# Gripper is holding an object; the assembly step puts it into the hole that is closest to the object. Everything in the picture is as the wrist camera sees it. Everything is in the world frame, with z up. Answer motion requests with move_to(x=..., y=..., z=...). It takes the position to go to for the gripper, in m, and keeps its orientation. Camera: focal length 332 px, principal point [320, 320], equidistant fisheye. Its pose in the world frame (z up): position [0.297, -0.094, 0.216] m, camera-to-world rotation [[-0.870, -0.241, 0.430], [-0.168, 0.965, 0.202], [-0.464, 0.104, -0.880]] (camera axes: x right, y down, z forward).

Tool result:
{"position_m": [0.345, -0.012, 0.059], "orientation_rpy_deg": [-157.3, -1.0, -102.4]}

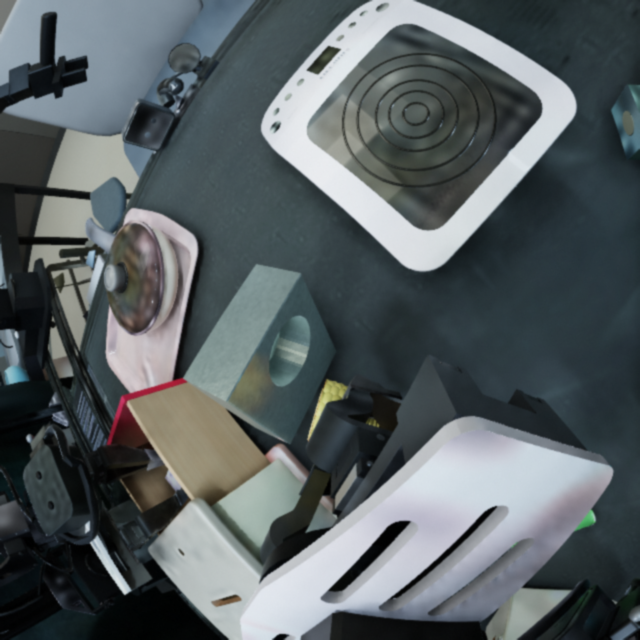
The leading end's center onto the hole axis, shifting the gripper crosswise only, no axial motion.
move_to(x=0.345, y=-0.036, z=0.048)
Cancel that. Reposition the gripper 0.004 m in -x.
move_to(x=0.341, y=-0.012, z=0.059)
